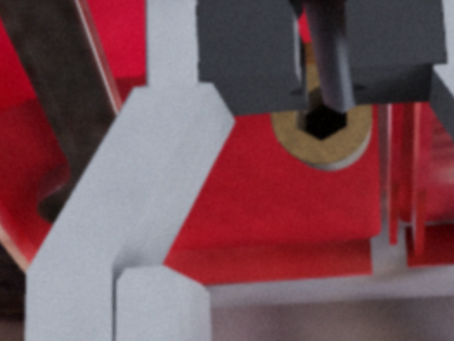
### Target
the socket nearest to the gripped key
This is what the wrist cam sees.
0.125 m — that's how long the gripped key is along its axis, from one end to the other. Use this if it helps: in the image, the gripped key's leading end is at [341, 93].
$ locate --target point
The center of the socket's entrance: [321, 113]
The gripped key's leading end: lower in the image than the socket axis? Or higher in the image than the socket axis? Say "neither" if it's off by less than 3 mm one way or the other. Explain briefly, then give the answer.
Leading end at [341, 93], socket at [321, 113]
Gap along the axis ≈ 27.6 mm
Pushed straight in, it lands at [345, 107]
Its miss has a component of 5.9 px toward the top of the picture
Scale that way ≈ 5.9 px/mm
Offset = 5.9 / 5.9 = 1.0 mm
So: neither

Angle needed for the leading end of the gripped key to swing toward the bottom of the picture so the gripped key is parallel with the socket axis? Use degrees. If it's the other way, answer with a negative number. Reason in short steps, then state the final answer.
Leading end at [341, 93]
30 mm back along its center line: [331, 34]
If it were straight, that would be at [337, 73]
The difference has a component of 39.6 px toward the top of the picture
At about 7.9 px/mm, that's 39.6 / 7.9 = 5.0 mm
Its back end leans asin(5.0 / 30) = 10° that way, so its leading end points toward the bottom of the picture
So: -10
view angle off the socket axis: 4 degrees
